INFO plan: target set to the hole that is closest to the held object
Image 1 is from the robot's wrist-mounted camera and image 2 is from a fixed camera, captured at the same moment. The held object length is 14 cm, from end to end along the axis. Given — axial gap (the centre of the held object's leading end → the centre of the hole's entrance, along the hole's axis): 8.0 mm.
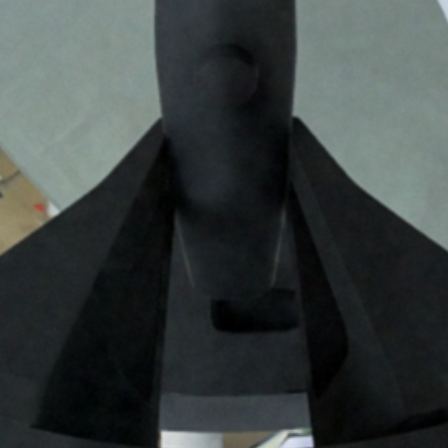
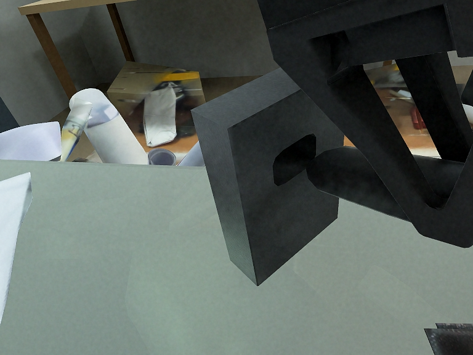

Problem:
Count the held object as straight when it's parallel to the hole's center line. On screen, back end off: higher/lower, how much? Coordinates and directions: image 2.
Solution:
Higher, 10°

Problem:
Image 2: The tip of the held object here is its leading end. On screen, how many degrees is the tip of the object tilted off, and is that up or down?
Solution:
10°, down

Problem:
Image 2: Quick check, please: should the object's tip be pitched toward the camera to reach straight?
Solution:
Yes

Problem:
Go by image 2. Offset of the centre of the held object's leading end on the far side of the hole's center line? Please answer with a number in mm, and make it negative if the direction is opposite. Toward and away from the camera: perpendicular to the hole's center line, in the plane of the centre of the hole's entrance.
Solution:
7.8

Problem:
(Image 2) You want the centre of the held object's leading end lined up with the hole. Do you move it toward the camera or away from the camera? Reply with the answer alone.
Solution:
Toward

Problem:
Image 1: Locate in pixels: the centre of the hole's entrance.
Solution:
(257, 309)

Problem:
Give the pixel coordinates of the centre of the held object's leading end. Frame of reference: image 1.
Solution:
(232, 286)

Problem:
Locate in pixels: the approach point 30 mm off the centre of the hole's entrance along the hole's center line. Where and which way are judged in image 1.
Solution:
(258, 243)

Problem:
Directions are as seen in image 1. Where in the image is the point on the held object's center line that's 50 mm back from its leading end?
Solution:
(229, 184)

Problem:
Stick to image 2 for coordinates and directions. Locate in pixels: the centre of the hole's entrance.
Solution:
(295, 159)

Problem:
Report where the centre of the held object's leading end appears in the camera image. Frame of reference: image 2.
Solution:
(319, 164)

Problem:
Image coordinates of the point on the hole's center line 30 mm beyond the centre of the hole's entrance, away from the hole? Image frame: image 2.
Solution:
(350, 187)

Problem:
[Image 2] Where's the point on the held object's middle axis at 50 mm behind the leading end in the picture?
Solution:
(432, 191)

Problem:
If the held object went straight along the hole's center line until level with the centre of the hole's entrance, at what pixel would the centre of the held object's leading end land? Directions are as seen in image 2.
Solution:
(306, 158)

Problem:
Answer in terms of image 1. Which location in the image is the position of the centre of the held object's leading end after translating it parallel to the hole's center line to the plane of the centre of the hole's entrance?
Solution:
(233, 302)

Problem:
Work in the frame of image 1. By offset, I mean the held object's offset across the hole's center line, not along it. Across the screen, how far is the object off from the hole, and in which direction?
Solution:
7.6 mm to the left

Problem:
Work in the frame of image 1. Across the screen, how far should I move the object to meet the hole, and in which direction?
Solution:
7.6 mm to the right
